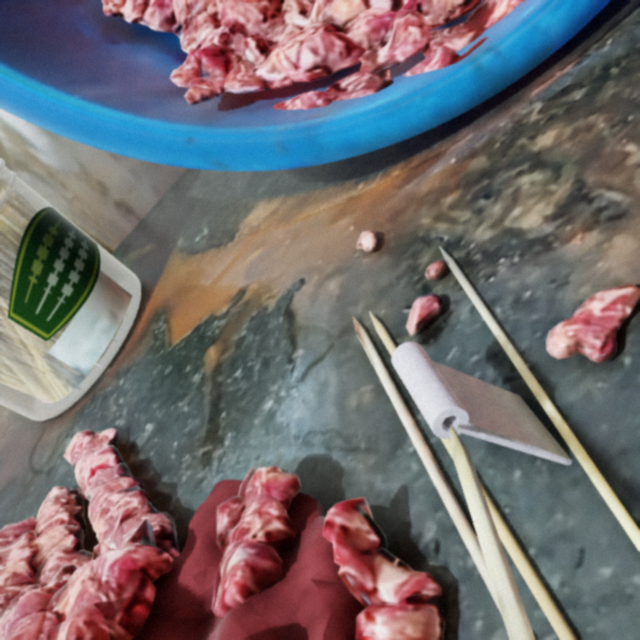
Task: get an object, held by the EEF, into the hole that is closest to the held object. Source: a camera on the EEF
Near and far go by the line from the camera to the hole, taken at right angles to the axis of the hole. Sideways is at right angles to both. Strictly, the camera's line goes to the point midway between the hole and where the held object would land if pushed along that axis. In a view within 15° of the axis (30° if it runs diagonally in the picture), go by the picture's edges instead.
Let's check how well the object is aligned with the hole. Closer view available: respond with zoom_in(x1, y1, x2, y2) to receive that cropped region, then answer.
zoom_in(430, 400, 530, 500)
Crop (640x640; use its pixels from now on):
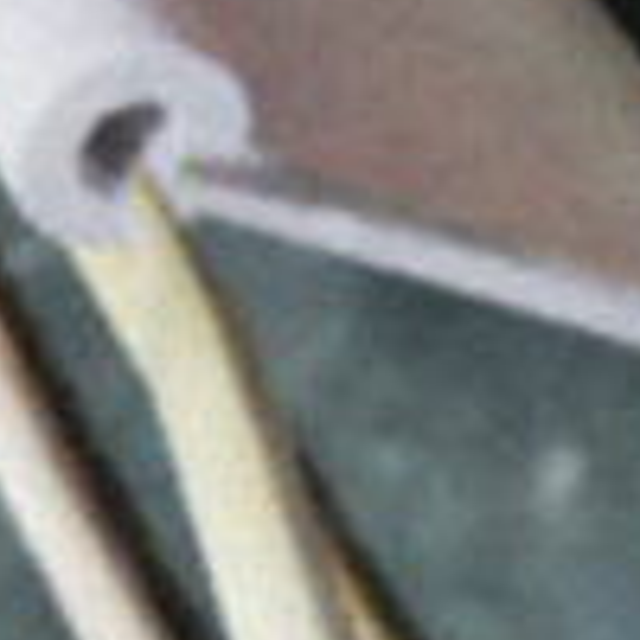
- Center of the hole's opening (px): (133, 150)
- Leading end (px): (136, 167)
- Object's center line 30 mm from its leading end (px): (262, 543)
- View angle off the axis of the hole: 45°
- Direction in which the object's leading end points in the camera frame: [-0.01, -0.37, 0.93]
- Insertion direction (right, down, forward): [-0.24, -0.49, 0.84]
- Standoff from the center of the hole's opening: 0.12 cm
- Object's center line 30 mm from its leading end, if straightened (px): (421, 612)
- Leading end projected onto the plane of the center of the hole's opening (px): (127, 152)

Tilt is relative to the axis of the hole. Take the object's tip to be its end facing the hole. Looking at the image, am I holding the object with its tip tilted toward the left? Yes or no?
No

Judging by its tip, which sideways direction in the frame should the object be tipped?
Left

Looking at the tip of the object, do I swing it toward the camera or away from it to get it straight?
Toward

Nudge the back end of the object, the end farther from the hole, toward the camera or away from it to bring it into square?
Away from it
